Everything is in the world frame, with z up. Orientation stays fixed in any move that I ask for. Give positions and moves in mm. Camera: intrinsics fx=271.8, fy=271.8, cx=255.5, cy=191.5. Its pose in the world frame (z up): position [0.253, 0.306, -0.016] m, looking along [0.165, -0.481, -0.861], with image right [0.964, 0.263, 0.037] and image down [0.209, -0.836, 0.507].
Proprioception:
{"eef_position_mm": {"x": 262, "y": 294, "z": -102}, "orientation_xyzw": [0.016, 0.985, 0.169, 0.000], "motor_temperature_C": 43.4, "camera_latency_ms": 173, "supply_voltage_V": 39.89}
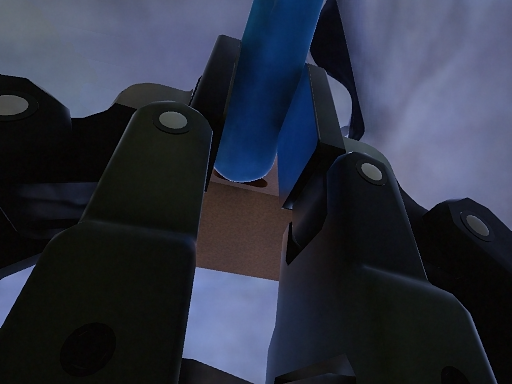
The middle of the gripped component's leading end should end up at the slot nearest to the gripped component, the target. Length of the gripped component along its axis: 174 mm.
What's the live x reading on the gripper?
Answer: 262

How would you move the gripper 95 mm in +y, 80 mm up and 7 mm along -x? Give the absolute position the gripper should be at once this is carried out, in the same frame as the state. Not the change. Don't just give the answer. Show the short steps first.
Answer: Now at {"x": 262, "y": 294, "z": -102}
Move by {"x": -7, "y": 95, "z": 80}
x: 262 - 7 = 255
y: 294 + 95 = 389
z: -102 + 80 = -22
Answer: {"x": 255, "y": 389, "z": -22}
